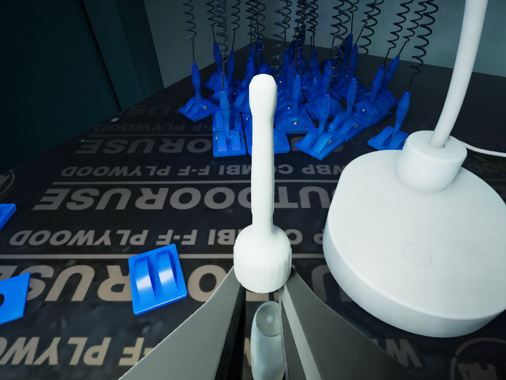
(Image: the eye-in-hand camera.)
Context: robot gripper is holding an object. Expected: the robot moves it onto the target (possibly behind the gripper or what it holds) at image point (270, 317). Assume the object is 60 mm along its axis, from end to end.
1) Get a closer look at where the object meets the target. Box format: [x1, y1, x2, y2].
[150, 160, 370, 380]
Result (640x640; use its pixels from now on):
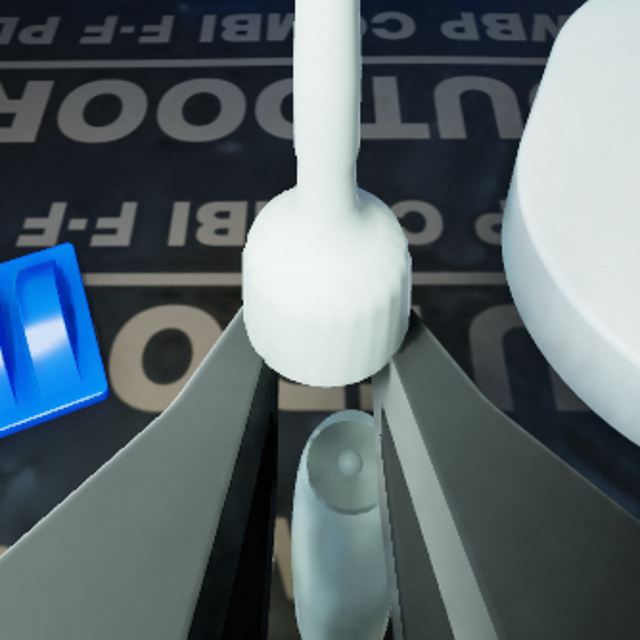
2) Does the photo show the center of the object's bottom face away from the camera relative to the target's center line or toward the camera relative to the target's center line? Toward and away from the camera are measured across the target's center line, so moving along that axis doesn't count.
toward
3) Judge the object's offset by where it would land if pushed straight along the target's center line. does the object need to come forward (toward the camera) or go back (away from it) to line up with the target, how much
back, 5 mm
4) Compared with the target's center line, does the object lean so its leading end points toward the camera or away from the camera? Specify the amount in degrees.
toward, 2 degrees
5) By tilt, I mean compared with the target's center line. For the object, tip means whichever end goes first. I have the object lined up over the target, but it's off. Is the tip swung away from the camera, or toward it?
Toward the camera.
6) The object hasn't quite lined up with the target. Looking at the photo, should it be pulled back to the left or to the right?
It should be pulled back to the right.
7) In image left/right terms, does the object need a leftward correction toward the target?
No
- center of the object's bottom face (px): (326, 311)
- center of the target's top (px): (350, 458)
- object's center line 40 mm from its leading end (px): (327, 17)
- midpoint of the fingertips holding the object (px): (324, 326)
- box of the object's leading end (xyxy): [243, 244, 409, 388]
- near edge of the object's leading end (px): (322, 388)
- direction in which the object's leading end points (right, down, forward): [0.02, 0.75, 0.66]
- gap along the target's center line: 48 mm
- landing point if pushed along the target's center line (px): (324, 488)
